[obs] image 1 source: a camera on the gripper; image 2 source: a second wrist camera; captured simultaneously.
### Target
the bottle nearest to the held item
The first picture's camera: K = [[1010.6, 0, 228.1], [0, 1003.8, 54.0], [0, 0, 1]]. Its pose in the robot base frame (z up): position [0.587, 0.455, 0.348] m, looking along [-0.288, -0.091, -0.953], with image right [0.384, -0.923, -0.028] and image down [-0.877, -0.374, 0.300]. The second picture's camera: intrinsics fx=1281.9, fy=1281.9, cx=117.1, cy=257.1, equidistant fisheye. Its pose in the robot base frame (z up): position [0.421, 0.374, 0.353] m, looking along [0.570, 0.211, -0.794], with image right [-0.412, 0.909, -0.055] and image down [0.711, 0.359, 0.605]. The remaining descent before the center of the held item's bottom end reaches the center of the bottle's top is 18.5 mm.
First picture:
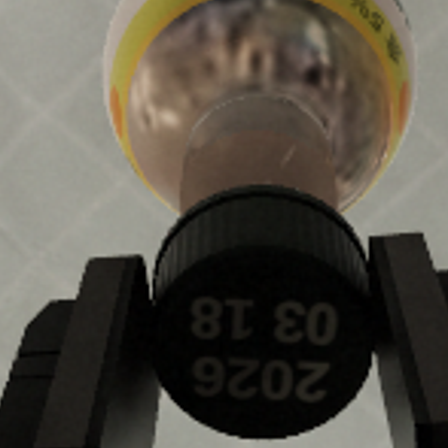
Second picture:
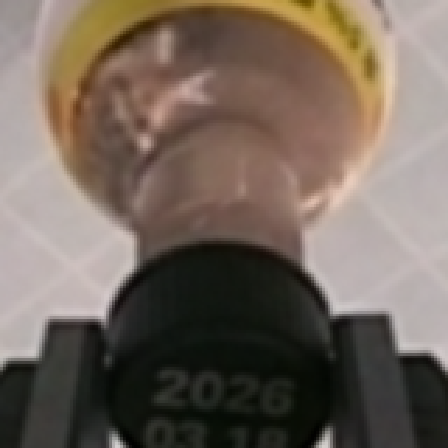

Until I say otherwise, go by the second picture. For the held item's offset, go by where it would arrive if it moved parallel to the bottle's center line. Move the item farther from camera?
Yes

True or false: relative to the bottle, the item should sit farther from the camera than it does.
True

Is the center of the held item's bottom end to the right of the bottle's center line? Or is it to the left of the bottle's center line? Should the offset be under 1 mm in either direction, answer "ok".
ok

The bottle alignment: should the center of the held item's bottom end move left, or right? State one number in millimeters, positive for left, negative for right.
0
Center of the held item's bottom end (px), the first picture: [261, 281]
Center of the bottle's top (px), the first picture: [258, 203]
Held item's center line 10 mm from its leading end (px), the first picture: [262, 320]
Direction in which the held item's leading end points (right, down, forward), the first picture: [0.03, -0.31, 0.95]
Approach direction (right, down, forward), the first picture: [0.03, -0.30, 0.95]
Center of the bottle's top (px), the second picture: [220, 265]
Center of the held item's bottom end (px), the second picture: [219, 330]
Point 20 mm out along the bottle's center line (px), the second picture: [221, 355]
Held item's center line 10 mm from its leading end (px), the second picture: [219, 380]
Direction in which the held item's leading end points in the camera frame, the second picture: [0.06, -0.60, 0.80]
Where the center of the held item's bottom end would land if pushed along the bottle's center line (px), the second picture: [218, 247]
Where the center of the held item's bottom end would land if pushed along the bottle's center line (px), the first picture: [261, 221]
